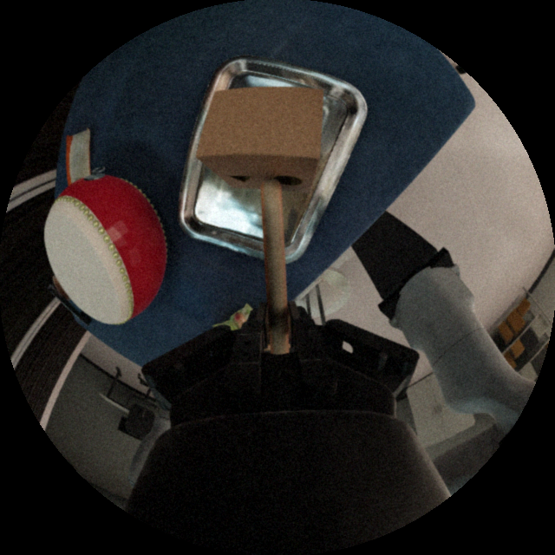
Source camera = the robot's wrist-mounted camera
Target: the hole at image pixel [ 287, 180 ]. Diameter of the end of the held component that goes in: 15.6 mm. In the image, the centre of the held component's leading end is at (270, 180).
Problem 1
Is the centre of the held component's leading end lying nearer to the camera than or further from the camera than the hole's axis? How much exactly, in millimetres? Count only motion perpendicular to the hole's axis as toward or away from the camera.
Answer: Unclear from this view: probably between 3.0 mm nearer and 7.0 mm further. I'd look again from closer, or from another side.
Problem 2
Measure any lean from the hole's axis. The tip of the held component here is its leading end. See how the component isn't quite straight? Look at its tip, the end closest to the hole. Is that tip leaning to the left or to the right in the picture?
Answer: Left
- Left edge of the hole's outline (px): (273, 178)
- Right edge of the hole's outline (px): (301, 182)
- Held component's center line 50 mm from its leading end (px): (273, 244)
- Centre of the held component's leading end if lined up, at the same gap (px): (287, 182)
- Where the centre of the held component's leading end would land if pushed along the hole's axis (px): (270, 178)
